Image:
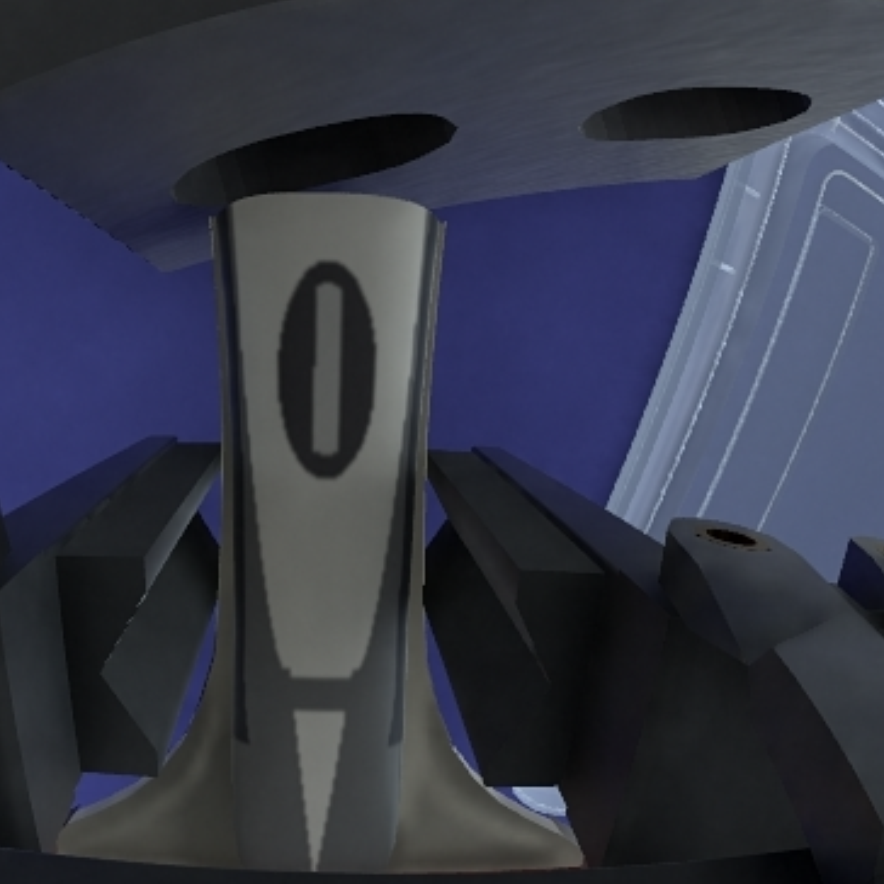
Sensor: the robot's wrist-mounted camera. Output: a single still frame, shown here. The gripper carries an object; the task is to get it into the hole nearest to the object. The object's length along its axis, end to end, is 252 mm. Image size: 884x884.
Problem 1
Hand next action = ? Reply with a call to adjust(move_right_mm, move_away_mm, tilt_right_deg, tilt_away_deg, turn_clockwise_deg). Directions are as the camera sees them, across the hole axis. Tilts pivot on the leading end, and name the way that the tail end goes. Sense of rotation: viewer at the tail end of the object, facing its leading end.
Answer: adjust(0.5, -13.3, 14, 11, 0)
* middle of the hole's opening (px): (314, 160)
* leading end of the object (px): (327, 221)
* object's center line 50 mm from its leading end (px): (322, 548)
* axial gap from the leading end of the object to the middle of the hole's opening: 6 mm
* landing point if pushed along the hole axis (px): (317, 185)
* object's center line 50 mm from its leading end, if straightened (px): (404, 532)
